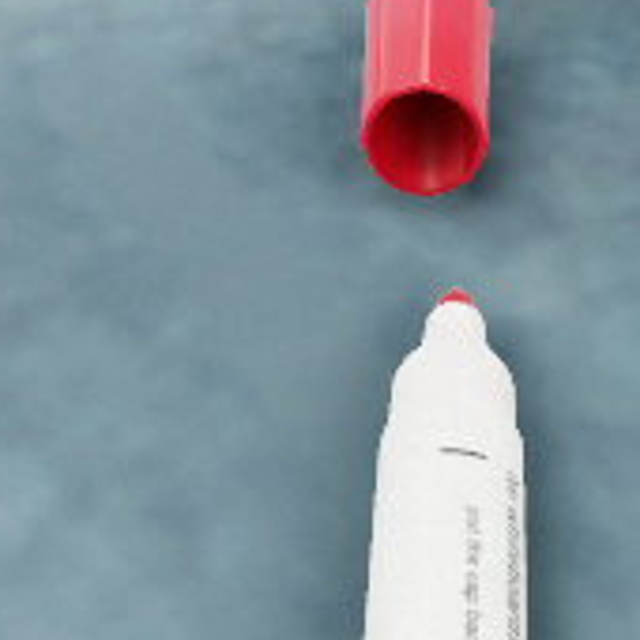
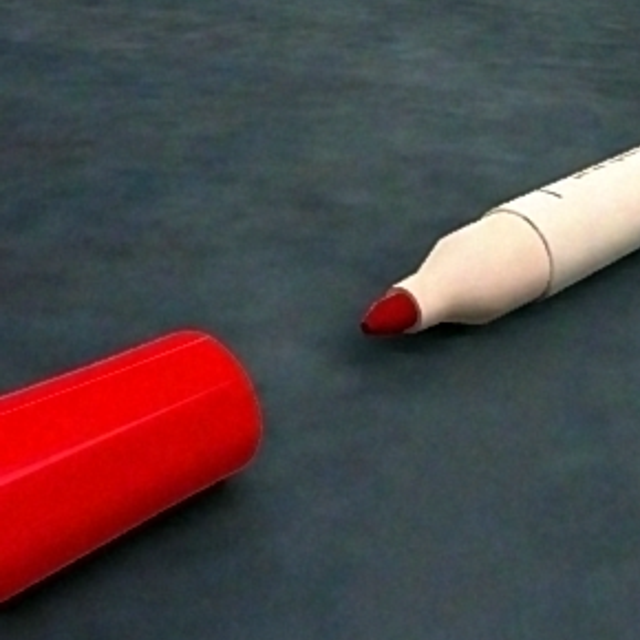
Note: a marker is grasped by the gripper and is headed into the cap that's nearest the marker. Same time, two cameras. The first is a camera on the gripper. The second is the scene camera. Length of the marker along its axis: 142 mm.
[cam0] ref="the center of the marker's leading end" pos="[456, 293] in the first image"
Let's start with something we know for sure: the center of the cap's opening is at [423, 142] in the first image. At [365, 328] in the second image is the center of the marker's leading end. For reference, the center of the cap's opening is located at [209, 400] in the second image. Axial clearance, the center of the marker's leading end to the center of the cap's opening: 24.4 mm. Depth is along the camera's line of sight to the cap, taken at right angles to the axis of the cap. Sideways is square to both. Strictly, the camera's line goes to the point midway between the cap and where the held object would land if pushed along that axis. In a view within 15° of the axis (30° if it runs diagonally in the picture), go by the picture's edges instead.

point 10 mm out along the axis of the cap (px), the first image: [422, 190]
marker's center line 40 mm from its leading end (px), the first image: [448, 551]
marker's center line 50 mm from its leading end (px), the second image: [618, 206]
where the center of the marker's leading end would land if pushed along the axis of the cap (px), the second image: [182, 411]
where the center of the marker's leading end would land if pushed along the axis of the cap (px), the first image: [457, 167]

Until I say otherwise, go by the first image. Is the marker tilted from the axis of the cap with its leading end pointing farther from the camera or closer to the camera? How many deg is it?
farther, 2°

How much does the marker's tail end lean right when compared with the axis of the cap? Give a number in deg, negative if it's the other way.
-1

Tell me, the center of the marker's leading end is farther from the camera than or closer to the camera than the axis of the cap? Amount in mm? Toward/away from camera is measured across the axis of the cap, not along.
farther, 3 mm

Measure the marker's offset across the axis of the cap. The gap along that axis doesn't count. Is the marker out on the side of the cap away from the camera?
Yes

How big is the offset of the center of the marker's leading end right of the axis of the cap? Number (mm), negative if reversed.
4
